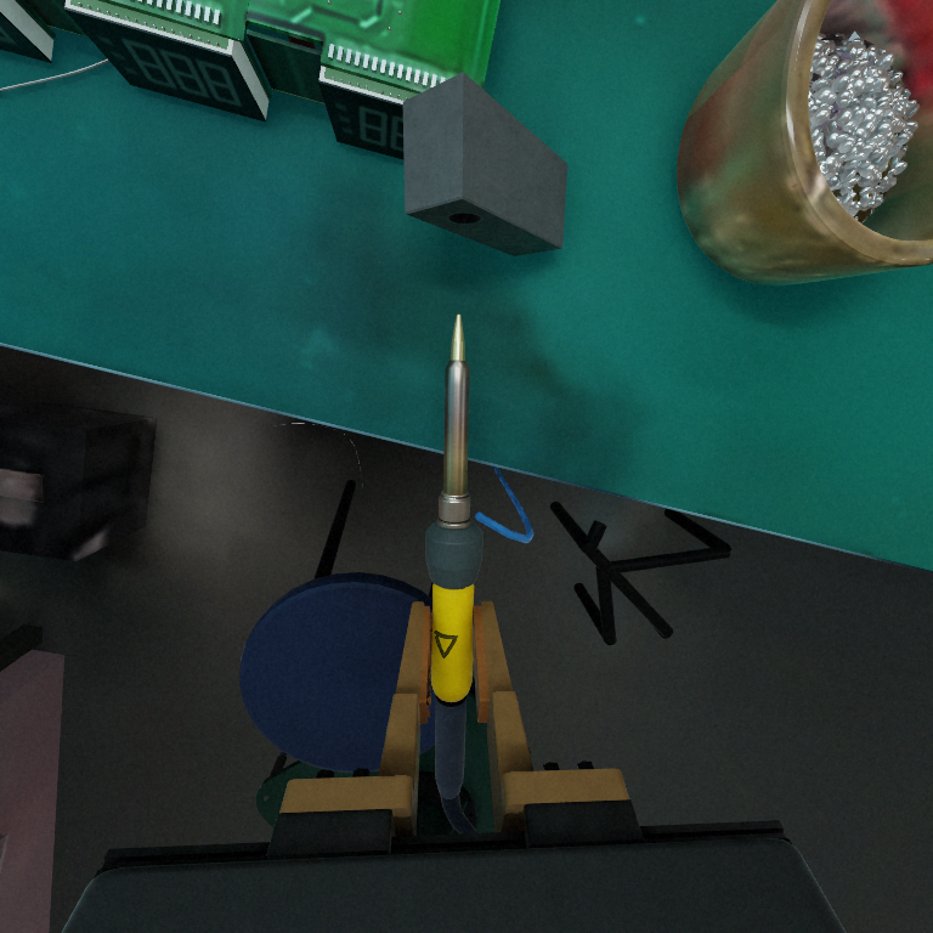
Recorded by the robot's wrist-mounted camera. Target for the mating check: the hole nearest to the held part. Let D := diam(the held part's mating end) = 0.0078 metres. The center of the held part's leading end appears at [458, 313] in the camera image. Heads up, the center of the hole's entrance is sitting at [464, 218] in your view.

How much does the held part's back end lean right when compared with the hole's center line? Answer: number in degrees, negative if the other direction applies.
-1
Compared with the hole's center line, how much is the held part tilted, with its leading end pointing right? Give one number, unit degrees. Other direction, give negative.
1
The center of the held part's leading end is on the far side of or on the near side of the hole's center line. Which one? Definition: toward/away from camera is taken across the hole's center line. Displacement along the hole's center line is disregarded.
near side
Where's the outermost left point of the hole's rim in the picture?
[448, 218]
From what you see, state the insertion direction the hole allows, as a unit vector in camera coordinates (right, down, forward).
[0.01, -0.97, -0.24]
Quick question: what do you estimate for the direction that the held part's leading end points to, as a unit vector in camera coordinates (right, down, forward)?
[0.03, -0.97, -0.22]
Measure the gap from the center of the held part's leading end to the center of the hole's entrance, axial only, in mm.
26.4 mm
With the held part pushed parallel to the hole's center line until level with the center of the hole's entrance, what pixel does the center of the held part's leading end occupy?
[459, 215]
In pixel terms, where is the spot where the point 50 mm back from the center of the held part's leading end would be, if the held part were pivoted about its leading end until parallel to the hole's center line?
[457, 473]
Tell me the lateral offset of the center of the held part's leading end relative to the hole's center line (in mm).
2.6 mm
